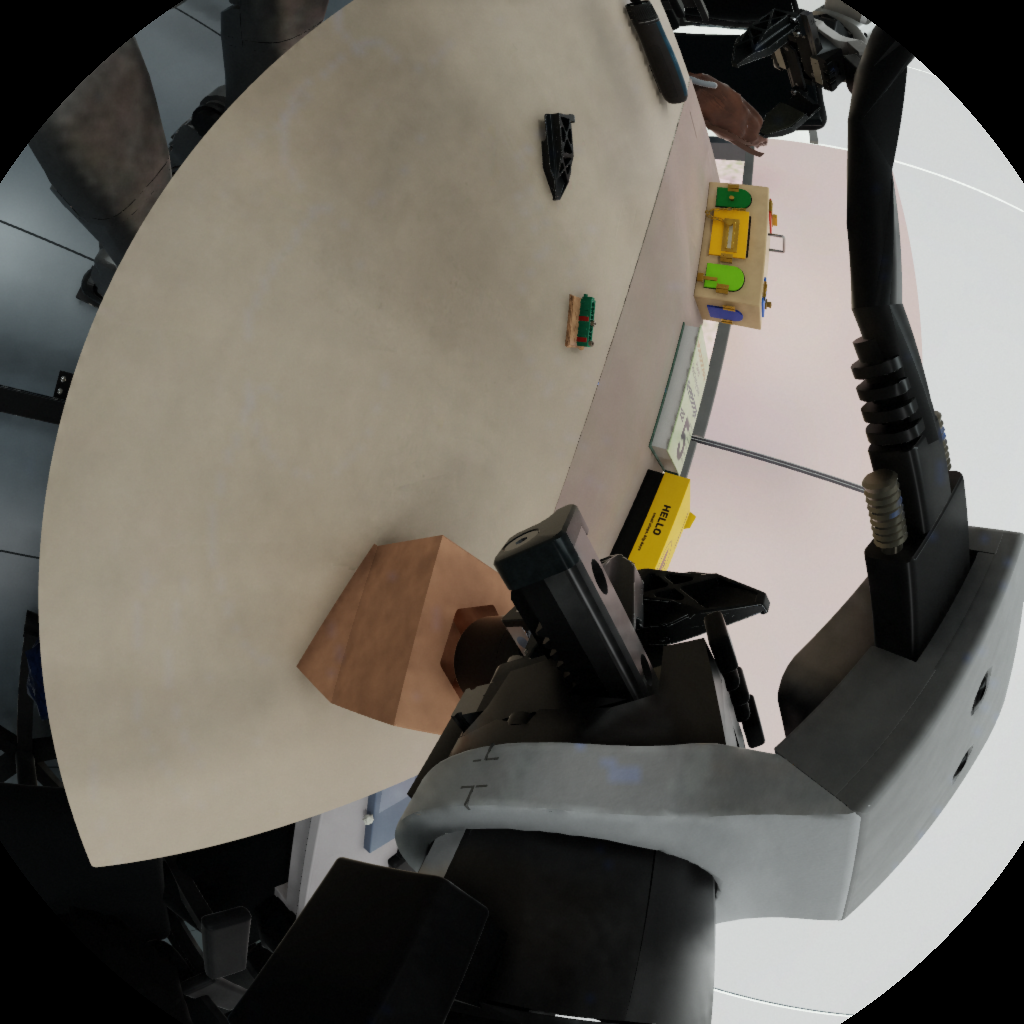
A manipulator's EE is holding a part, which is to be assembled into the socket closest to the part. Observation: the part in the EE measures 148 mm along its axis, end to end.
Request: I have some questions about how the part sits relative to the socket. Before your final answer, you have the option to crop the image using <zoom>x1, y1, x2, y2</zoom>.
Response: <zoom>310, 350, 870, 910</zoom>
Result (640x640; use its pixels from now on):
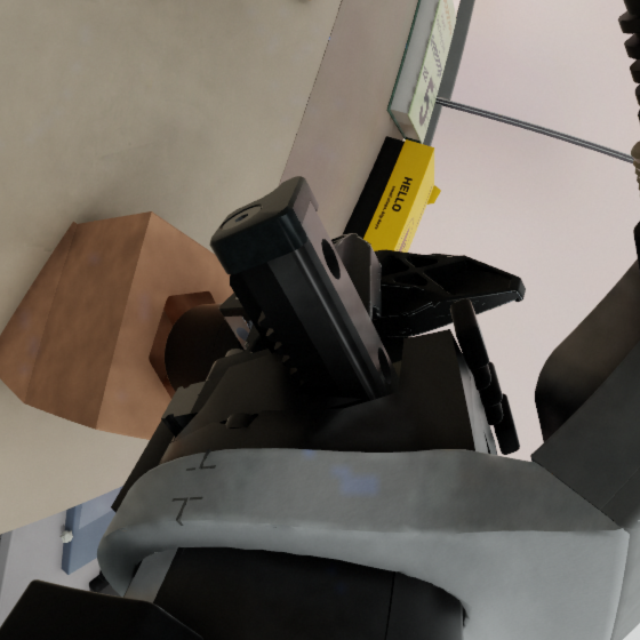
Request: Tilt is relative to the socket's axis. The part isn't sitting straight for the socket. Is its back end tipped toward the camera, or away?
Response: Toward
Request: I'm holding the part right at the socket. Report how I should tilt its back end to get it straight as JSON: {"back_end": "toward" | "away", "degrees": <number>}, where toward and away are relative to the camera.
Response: {"back_end": "away", "degrees": 13}
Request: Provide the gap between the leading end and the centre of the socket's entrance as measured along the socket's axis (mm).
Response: 8.8
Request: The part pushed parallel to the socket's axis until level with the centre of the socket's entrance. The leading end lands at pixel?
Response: (192, 354)
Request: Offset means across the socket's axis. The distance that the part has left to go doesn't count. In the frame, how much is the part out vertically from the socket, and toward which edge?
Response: 3.5 mm, toward the bottom edge
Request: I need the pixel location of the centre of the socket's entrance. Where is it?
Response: (194, 347)
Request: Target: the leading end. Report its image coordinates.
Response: (206, 355)
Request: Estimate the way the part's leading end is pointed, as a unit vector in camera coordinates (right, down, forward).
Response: [-0.65, 0.23, 0.72]
